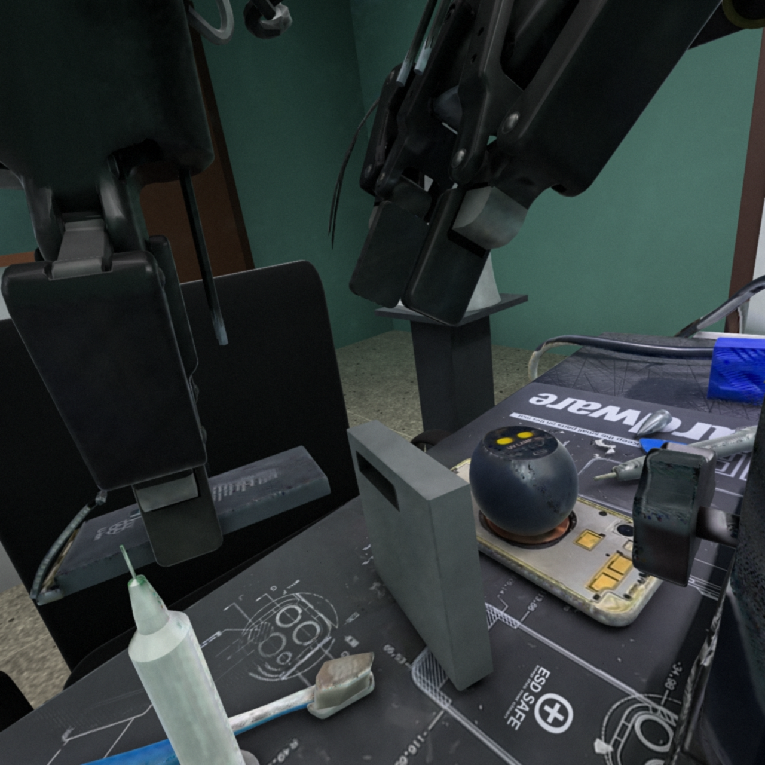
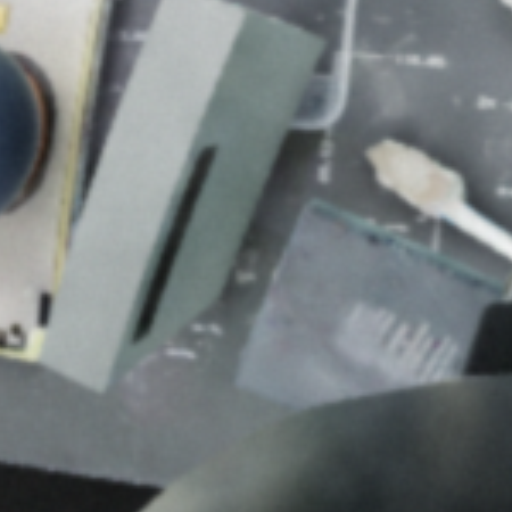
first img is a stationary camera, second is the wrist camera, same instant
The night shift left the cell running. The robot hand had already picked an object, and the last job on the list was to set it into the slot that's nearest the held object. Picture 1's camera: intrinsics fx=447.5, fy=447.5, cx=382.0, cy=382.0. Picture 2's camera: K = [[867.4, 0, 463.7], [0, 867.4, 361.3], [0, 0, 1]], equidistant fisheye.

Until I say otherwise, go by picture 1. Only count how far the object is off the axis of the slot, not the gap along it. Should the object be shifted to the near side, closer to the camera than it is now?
No
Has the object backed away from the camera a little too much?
No
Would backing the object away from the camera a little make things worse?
No
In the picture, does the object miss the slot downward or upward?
It misses upward in the picture.
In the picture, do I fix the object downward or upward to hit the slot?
Fix it downward in the picture.
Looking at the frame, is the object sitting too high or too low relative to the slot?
Too high
